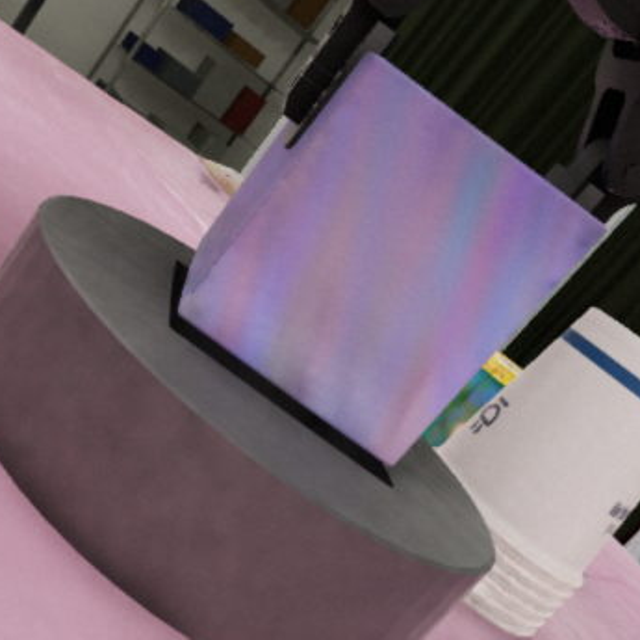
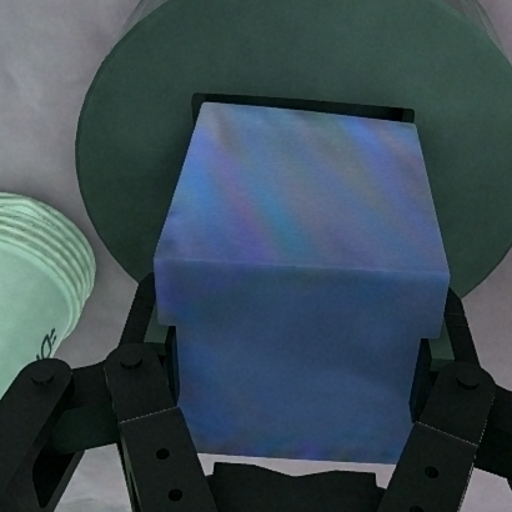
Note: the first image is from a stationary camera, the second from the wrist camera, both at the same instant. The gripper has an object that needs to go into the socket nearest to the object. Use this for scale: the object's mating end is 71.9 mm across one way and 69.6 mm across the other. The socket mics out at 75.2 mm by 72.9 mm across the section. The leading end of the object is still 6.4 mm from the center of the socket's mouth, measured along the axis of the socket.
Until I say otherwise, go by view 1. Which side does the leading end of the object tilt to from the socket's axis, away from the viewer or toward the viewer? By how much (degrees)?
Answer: 5° away

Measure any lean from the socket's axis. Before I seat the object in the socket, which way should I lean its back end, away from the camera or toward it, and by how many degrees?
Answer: Away from the camera, by 5 degrees.

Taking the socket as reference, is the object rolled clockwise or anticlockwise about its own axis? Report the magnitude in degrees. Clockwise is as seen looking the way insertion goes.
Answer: 2° clockwise

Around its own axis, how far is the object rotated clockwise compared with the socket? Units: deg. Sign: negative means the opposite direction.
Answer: 2
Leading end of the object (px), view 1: [283, 341]
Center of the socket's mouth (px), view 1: [272, 360]
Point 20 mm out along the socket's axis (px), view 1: [315, 306]
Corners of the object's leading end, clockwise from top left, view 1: [199, 241], [369, 363], [391, 470], [167, 312]
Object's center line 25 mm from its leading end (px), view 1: [337, 274]
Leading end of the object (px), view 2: [300, 205]
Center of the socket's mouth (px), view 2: [298, 194]
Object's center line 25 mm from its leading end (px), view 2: [300, 248]
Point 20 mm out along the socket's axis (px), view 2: [297, 230]
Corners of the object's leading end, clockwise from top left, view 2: [202, 100], [423, 117], [385, 296], [198, 279]
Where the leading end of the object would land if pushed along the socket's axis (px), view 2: [301, 194]
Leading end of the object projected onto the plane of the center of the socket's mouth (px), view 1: [269, 358]
